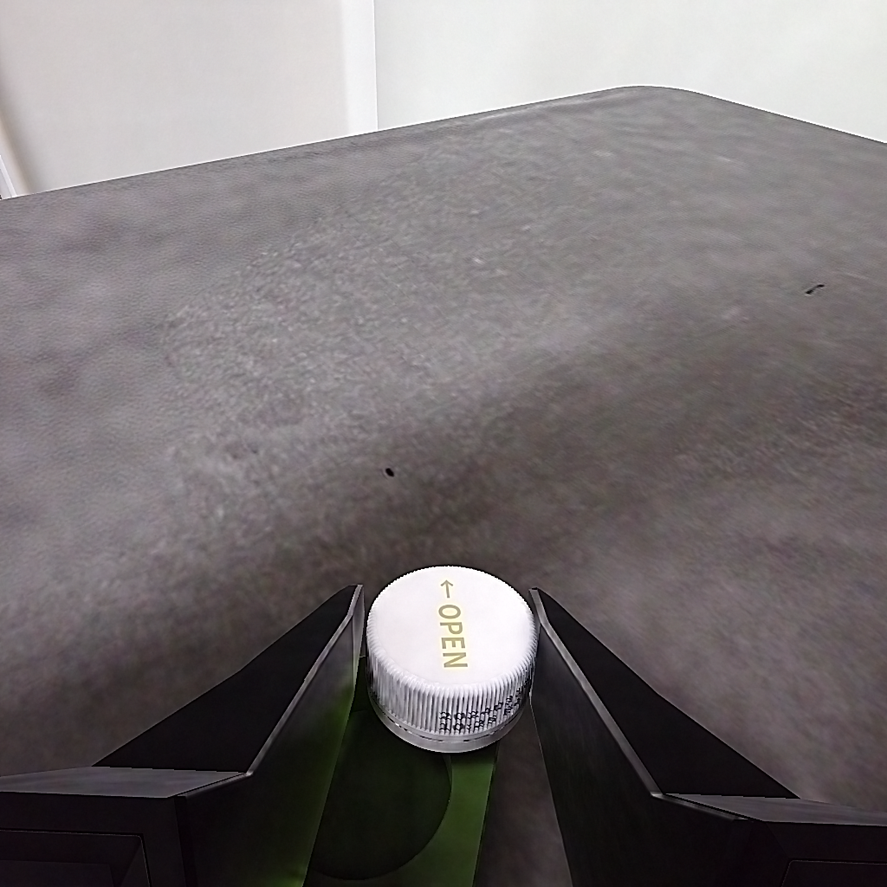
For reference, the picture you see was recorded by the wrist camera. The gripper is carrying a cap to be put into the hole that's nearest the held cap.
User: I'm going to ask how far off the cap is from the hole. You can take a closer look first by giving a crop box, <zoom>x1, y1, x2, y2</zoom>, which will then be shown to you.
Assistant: <zoom>170, 417, 640, 887</zoom>
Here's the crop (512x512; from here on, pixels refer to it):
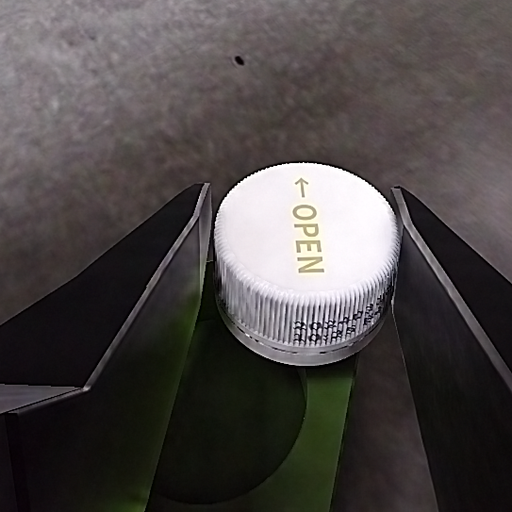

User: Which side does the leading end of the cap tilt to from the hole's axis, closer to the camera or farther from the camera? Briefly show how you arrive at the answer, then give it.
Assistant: If it were straight, the cap would be seen about 28° from end-on
It's seen about 39° from end-on
Its top leans 39 - 28 = 11° farther from the camera, so its leading end points closer to the camera
Answer: Closer

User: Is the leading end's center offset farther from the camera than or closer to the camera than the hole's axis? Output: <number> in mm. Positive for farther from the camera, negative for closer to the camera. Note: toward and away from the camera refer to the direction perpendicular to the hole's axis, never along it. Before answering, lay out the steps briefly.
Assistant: Leading end at [302, 285], hole at [209, 389]
Gap along the axis ≈ 5.7 mm
Pushed straight in, it lands at [301, 301]
Its miss has a component of 80.0 px farther from the camera
Scale that way ≈ 5.98 px/mm
Offset = 80.0 / 5.98 = 13.4 mm
Answer: 13.4

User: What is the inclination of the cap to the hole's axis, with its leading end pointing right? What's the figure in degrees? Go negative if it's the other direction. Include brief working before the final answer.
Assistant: Leading end at [302, 285]
10 mm back along its center line: [306, 244]
If it were straight, that would be at [304, 254]
The difference has a component of 3.3 px right
At about 6.14 px/mm, that's 3.3 / 6.14 = 0.5 mm
Its top leans asin(0.5 / 10) = 3° that way, so its leading end points left
Answer: -3

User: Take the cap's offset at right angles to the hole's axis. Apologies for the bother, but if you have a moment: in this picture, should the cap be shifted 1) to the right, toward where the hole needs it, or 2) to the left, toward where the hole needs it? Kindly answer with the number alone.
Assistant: 2

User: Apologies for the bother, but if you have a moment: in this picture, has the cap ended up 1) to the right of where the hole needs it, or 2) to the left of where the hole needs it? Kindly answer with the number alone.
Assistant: 1

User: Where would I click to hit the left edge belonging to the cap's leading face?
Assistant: [214, 288]

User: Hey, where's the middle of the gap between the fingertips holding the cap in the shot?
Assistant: [304, 206]

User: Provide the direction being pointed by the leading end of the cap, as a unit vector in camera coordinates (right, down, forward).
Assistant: [-0.06, 0.86, 0.51]

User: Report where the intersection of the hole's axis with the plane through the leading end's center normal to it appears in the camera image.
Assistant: [207, 374]
